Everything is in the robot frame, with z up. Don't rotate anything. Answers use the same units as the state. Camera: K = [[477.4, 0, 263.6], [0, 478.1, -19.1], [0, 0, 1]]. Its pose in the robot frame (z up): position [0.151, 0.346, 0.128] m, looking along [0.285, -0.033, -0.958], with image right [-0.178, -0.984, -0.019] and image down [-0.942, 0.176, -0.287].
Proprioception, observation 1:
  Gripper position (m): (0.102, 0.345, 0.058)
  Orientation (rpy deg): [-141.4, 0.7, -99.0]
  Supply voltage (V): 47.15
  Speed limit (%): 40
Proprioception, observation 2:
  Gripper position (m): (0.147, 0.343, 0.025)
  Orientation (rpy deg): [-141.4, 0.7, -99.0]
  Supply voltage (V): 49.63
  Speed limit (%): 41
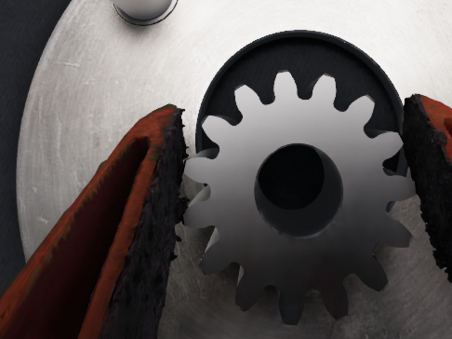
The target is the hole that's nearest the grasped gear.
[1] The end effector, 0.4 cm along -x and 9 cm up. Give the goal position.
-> (0.143, 0.343, 0.115)
